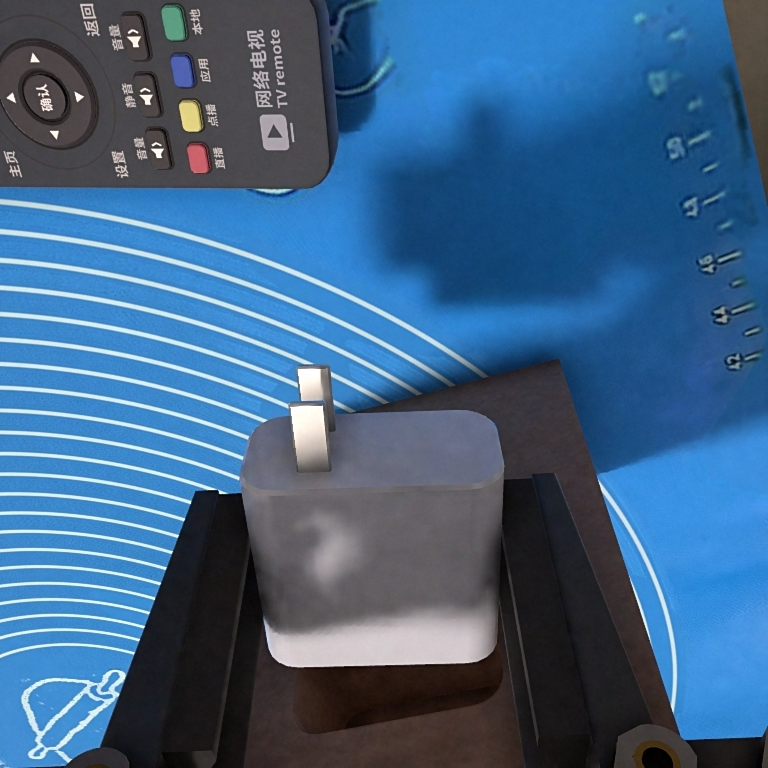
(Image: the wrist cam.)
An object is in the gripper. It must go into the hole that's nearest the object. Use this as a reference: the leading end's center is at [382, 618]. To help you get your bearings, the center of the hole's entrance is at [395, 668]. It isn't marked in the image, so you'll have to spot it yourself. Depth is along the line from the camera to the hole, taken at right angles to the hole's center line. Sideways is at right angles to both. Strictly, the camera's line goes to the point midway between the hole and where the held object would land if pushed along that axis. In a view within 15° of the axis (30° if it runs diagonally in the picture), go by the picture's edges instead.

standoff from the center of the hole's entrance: 17 mm
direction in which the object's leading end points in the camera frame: [0.05, 0.86, 0.52]

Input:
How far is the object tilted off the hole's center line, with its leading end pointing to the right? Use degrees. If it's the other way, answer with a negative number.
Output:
-15
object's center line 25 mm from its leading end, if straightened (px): [343, 538]
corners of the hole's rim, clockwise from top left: [300, 642], [494, 602], [506, 699], [289, 739]

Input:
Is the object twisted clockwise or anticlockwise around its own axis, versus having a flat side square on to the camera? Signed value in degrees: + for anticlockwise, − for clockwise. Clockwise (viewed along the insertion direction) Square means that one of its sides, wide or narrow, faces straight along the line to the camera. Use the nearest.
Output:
-3
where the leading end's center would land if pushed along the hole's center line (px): [405, 666]
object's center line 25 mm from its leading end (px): [376, 530]
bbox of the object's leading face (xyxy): [268, 574, 497, 667]
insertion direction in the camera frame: [0.31, 0.79, 0.52]

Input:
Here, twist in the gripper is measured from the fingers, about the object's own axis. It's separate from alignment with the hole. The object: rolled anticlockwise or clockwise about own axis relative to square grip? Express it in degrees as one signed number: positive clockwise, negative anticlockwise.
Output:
1
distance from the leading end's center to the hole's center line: 3 mm
